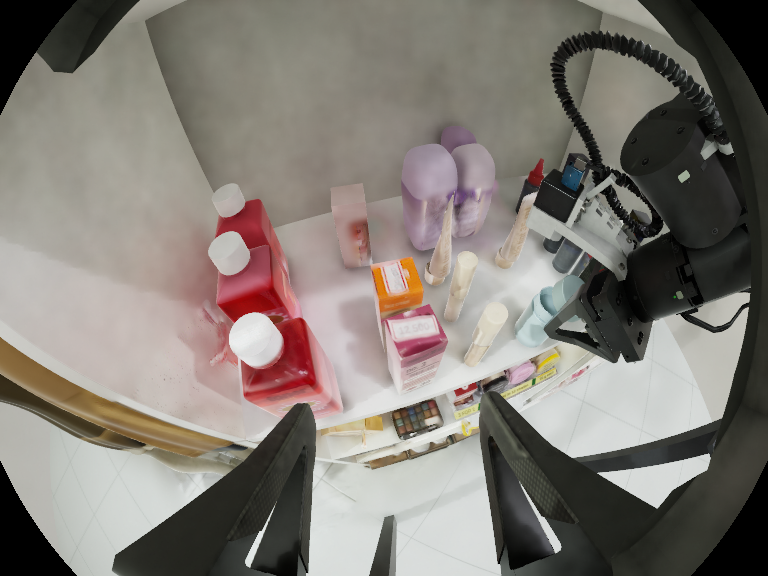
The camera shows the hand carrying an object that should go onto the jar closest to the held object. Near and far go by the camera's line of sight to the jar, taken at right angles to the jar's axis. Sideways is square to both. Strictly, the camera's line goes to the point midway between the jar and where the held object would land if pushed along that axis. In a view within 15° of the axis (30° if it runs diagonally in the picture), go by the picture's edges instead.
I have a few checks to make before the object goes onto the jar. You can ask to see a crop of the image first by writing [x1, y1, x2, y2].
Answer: [520, 250, 620, 350]
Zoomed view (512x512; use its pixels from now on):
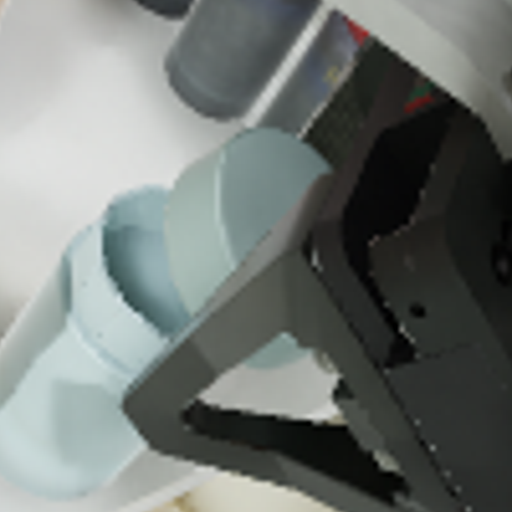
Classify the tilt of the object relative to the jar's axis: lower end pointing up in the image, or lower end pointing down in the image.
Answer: Up
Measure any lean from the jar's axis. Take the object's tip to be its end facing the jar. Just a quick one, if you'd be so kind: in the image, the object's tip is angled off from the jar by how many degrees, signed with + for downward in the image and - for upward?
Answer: -18°
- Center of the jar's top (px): (177,263)
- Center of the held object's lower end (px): (240,263)
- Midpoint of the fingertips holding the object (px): (183,341)
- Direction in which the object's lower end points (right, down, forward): [-0.20, 0.37, 0.91]
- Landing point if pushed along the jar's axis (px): (218,290)
